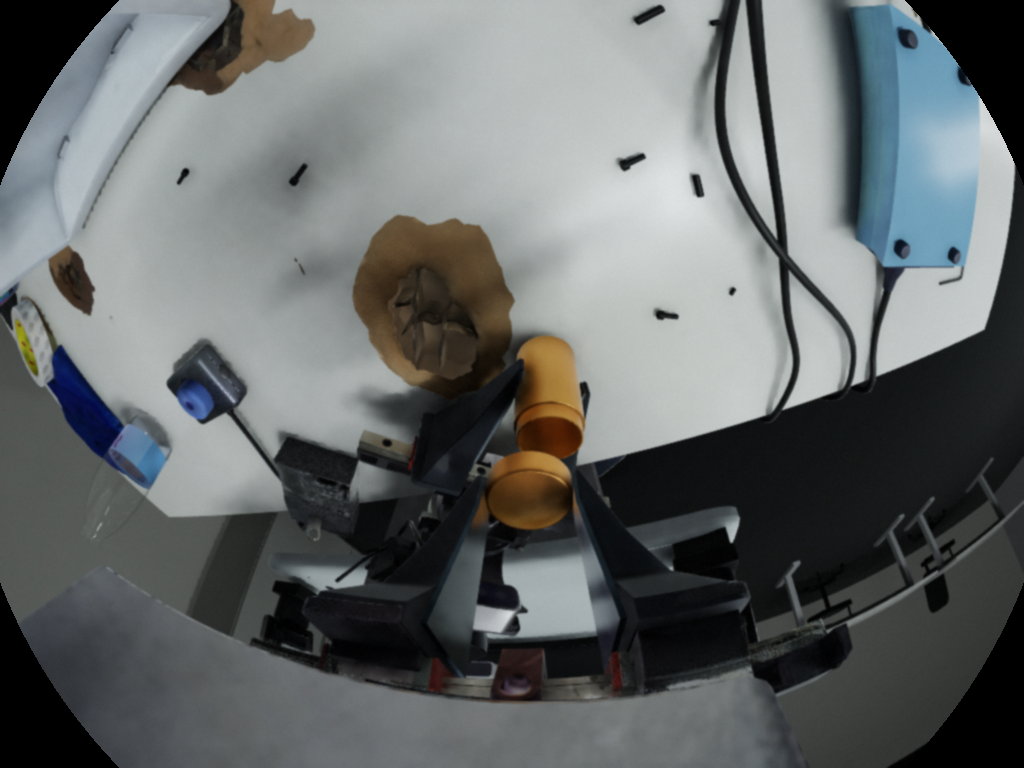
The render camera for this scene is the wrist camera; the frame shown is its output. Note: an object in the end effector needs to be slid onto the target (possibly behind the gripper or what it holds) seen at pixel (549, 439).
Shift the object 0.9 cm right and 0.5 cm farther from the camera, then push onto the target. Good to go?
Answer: No. Swing the object's rear end 12.2° farther from the camera, pivoting on its leading end. Then make that move, and guide it straight on.
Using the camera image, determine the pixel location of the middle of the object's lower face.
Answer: (529, 484)
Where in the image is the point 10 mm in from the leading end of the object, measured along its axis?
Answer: (529, 502)
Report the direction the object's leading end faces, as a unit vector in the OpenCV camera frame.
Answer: [0.04, -0.47, 0.88]
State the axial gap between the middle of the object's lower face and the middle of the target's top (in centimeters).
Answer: 2.8
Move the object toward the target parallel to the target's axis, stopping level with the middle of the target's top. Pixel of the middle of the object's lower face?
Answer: (530, 432)
